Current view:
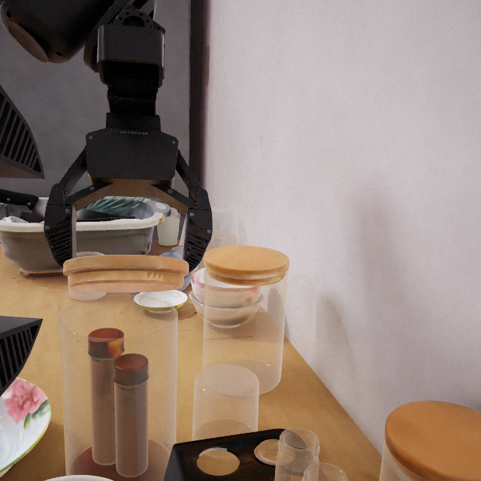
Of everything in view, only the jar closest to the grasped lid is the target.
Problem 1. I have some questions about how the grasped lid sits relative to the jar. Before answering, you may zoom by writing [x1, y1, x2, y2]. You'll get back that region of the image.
[20, 160, 280, 420]
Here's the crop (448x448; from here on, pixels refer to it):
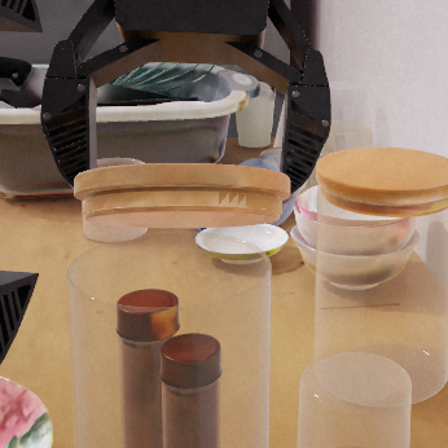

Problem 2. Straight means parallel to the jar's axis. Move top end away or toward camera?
toward

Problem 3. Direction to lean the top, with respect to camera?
Toward the camera.

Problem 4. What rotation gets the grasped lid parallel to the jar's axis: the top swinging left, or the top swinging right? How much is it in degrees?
2 degrees left

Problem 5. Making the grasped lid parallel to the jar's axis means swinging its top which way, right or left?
Left

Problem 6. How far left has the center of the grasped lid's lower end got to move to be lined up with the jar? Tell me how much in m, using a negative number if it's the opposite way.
0.006

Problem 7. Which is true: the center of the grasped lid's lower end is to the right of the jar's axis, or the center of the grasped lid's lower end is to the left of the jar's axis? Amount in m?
0.006 m right

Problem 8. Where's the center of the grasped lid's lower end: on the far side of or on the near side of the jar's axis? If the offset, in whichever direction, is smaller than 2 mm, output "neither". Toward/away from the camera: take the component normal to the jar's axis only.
Near side

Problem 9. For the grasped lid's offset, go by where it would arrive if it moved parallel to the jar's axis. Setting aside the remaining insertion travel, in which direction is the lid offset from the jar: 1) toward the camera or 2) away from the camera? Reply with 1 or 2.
1

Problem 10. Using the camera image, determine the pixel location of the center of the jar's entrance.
[171, 265]

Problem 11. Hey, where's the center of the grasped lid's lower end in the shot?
[184, 220]

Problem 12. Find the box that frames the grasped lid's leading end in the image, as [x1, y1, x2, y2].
[84, 211, 279, 228]

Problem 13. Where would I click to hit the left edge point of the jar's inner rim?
[69, 270]

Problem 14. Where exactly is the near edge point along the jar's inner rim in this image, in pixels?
[171, 307]

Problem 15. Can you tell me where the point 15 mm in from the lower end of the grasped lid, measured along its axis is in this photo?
[184, 189]

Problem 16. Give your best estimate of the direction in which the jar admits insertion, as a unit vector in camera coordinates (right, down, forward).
[-0.04, 0.97, 0.25]

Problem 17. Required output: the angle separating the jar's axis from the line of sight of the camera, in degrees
68

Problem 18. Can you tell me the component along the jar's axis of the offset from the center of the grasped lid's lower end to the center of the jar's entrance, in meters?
0.027

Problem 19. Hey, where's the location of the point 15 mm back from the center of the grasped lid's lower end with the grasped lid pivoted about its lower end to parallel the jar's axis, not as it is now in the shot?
[183, 190]

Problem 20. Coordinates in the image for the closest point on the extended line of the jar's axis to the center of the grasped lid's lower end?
[170, 214]

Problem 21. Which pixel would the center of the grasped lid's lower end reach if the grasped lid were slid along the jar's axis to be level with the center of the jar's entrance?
[185, 273]
